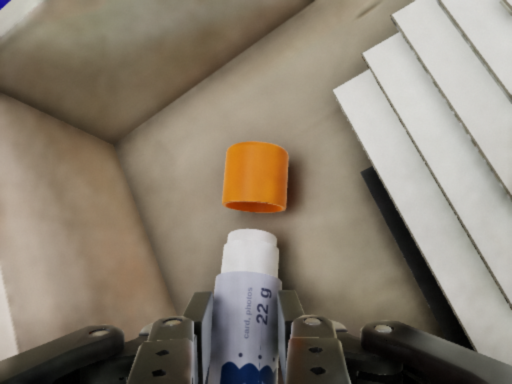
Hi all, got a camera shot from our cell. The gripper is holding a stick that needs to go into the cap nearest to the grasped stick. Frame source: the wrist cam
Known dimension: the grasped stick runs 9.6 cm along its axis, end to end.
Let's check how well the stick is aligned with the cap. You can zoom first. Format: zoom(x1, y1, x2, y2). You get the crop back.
zoom(120, 124, 380, 384)
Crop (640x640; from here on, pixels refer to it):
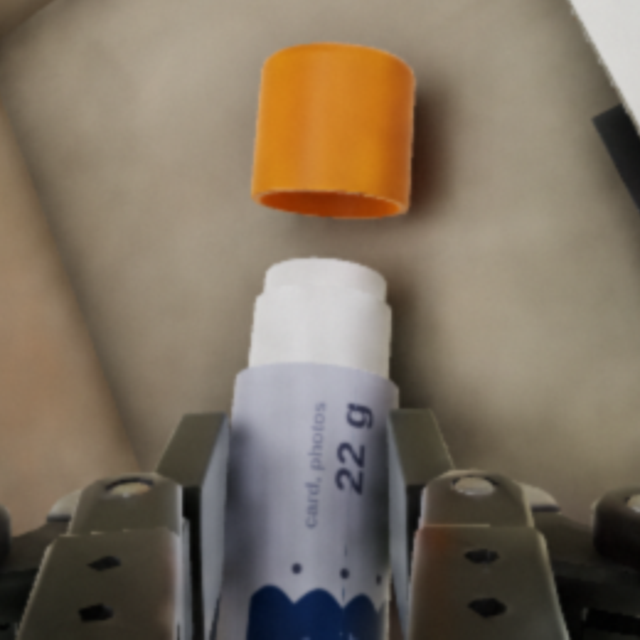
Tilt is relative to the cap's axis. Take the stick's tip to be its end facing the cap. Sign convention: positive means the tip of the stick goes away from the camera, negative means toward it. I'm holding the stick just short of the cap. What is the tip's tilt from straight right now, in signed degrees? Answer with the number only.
15
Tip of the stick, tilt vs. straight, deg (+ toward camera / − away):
-15°
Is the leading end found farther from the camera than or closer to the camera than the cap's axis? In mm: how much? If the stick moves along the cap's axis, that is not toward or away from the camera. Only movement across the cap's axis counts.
Hard to tell from this view: somewhere between 1.0 mm closer and 10.0 mm farther. I'd look again from closer, or from another side.
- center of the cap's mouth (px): (329, 204)
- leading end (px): (325, 281)
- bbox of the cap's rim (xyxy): [259, 191, 399, 217]
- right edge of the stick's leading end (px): (385, 285)
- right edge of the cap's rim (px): (400, 209)
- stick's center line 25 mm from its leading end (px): (313, 426)
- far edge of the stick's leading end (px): (324, 301)
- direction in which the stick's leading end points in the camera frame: [0.07, -0.89, 0.45]
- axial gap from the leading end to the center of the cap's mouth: 12.4 mm
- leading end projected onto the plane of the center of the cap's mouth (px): (330, 210)
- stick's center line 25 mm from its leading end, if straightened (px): (315, 430)
